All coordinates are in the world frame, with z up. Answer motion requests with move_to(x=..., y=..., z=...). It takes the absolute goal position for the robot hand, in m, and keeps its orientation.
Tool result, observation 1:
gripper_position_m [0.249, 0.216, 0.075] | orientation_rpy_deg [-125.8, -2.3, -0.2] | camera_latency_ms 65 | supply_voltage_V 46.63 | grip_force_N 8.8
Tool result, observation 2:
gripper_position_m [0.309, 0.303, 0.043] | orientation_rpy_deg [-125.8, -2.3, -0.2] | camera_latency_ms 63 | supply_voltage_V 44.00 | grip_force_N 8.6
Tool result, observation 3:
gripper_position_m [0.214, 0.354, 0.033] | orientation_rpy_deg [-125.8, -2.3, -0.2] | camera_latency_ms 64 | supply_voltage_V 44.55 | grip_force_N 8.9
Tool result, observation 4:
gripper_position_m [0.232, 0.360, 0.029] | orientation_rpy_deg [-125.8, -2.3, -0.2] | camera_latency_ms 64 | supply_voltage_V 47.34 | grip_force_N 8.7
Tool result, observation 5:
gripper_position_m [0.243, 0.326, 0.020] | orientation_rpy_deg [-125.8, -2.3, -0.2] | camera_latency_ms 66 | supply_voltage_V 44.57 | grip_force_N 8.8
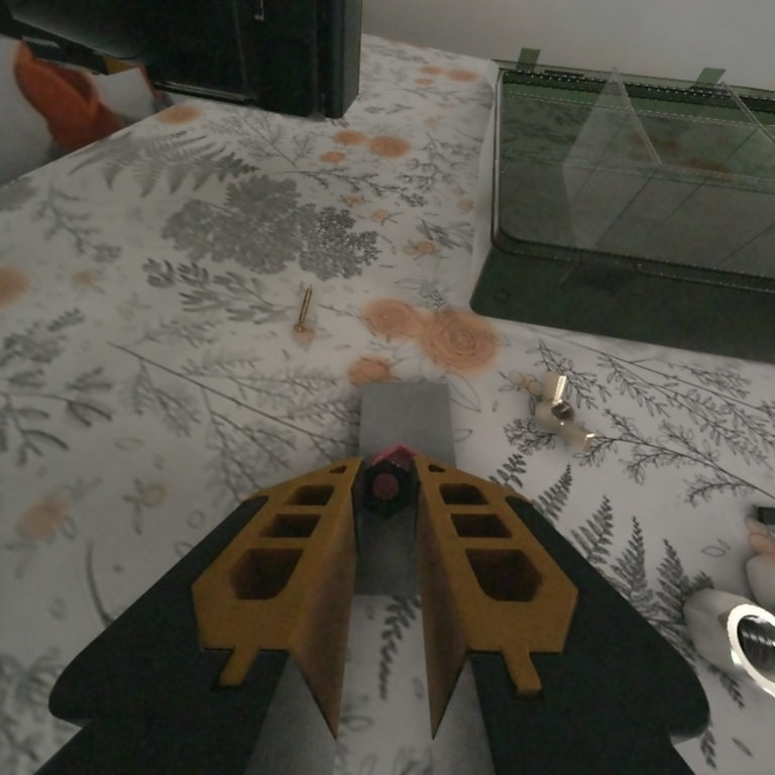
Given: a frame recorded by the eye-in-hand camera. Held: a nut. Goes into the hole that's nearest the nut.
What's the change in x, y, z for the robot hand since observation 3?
[0.029, -0.028, -0.013]
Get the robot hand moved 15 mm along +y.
move_to(x=0.243, y=0.341, z=0.020)
